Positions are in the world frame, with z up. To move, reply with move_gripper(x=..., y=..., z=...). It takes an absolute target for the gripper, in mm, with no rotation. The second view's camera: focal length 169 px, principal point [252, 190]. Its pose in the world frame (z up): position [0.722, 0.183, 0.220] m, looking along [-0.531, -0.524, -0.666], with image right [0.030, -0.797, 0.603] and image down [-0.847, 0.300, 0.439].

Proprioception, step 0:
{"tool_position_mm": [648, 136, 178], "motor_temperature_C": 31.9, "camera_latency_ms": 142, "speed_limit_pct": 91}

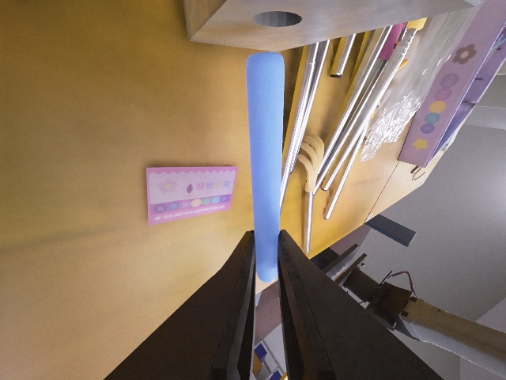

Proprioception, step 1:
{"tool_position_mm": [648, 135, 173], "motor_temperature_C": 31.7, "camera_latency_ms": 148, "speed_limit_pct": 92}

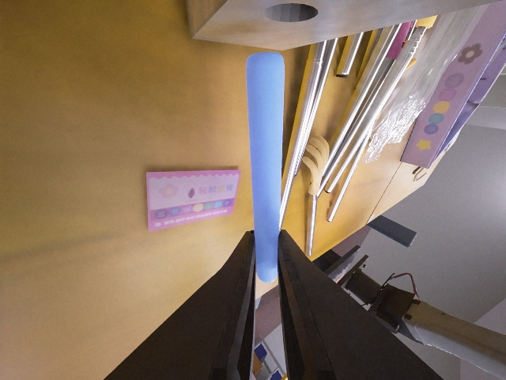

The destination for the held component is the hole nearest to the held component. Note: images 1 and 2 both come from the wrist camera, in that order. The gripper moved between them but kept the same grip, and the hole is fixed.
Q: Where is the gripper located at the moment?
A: [648, 135, 173]

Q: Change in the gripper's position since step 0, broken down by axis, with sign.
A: [0, -1, -5]
